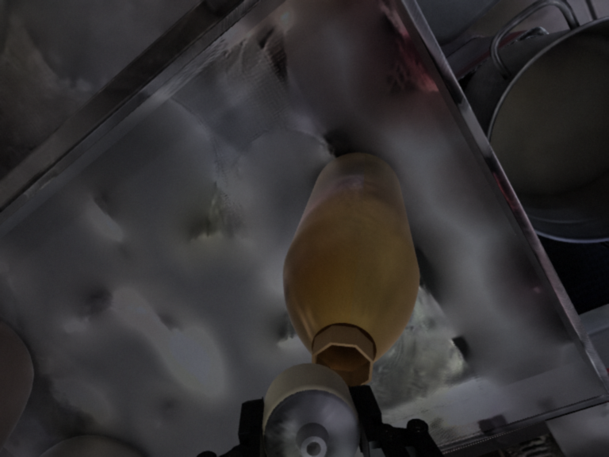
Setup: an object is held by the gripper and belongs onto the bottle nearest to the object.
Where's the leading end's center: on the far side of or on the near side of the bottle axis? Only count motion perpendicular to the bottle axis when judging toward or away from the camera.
near side
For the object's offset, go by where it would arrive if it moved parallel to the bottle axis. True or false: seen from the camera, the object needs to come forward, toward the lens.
False
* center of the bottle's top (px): (341, 368)
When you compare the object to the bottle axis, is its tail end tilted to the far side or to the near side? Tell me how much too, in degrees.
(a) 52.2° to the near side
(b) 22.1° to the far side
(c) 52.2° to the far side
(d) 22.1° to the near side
d
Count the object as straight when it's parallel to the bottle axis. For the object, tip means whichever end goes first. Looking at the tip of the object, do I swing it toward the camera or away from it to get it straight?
Toward
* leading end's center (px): (308, 405)
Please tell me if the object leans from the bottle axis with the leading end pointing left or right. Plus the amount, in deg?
left, 8.6°
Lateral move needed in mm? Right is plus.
13.2 mm
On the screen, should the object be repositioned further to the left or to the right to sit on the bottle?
It should be repositioned further to the right.
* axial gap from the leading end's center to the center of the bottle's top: 0.0265 m
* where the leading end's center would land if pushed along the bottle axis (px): (315, 361)
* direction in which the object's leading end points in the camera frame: [-0.05, -0.03, 1.00]
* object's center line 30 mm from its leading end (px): (313, 446)
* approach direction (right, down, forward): [0.13, -0.39, 0.91]
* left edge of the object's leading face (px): (264, 401)
